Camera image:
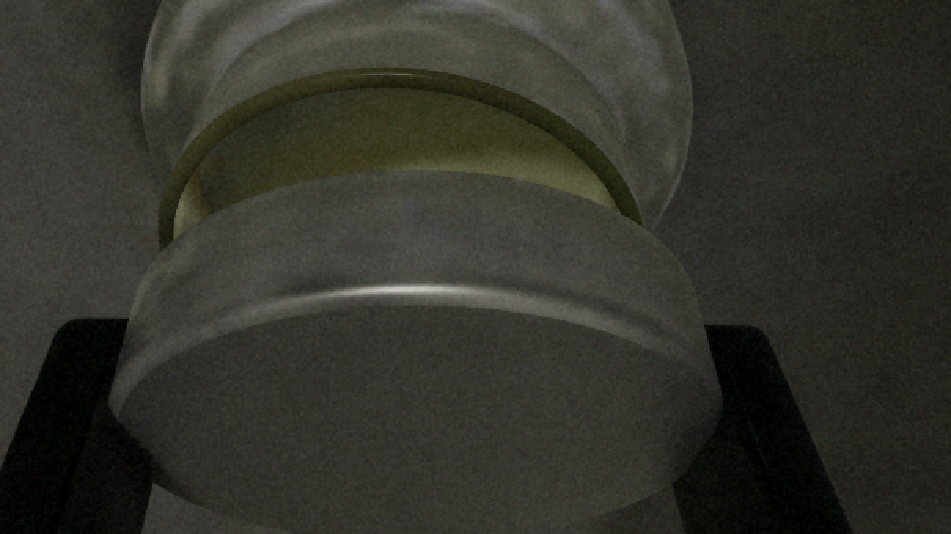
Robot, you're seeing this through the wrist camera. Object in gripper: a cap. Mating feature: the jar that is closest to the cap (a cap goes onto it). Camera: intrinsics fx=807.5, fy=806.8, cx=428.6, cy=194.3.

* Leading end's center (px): (417, 347)
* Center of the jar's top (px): (399, 279)
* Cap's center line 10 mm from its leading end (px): (417, 428)
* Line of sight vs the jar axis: 47°
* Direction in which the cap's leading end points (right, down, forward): [-0.01, -0.77, 0.63]
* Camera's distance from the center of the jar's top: 10.0 cm
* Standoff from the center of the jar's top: 7.9 mm
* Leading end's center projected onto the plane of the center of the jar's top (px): (421, 297)
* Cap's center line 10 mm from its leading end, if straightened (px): (411, 420)

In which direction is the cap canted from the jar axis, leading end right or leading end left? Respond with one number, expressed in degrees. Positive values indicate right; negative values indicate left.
-4

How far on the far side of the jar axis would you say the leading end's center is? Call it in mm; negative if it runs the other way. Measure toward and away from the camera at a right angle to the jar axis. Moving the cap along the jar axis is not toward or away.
2.7

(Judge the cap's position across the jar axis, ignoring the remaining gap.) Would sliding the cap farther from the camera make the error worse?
Yes

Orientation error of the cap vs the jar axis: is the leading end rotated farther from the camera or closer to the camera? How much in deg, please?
10° closer

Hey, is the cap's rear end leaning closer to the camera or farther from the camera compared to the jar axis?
Farther
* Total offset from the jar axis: 3.9 mm
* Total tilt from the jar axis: 11°
